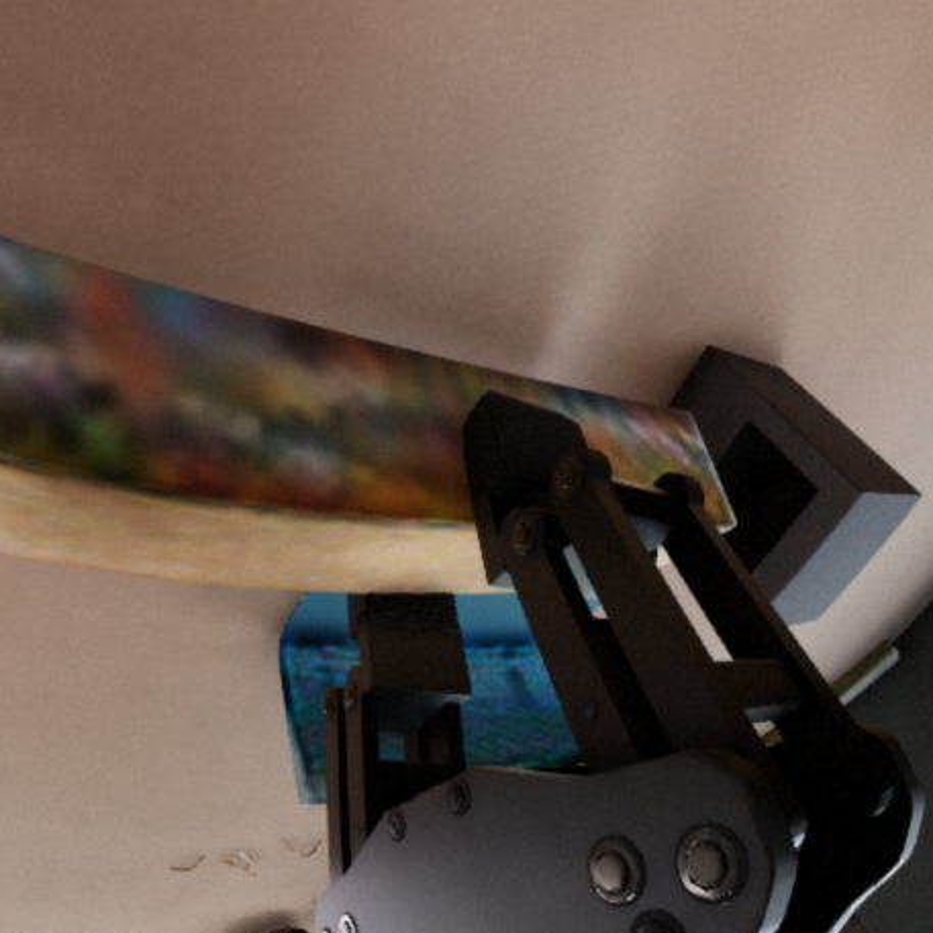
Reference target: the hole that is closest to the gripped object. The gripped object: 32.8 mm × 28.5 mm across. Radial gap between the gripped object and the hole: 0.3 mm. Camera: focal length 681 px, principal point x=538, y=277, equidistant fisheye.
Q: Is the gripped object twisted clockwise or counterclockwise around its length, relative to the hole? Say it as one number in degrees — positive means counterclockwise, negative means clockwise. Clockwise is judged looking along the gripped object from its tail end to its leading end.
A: -21

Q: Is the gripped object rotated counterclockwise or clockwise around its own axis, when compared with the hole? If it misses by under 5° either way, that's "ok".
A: Clockwise

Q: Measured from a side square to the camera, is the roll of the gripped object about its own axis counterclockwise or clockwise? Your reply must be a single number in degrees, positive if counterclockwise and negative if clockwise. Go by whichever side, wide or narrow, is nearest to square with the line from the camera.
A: +29

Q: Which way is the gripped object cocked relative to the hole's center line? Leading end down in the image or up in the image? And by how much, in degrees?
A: Up, 1°

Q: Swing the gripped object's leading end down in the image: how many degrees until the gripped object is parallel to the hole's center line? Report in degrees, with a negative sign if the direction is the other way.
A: +1

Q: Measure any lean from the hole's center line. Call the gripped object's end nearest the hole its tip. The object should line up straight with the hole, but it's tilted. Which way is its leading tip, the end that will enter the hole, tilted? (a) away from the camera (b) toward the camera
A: a

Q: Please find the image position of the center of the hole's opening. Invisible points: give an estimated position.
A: x=744, y=503

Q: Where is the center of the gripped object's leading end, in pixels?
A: x=658, y=500

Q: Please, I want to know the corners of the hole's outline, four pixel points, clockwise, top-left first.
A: x=748, y=418, x=819, y=489, x=739, y=587, x=680, y=512

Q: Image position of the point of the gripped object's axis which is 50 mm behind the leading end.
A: x=480, y=489

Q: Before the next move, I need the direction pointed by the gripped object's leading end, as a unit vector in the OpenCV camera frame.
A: [0.74, 0.26, 0.62]

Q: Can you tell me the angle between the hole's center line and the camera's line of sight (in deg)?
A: 35°

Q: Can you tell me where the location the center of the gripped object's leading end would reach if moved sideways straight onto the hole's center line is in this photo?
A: x=661, y=497

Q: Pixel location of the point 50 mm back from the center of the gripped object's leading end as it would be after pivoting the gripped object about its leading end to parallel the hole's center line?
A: x=468, y=481

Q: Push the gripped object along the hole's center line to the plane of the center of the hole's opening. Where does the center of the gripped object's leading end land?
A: x=742, y=506
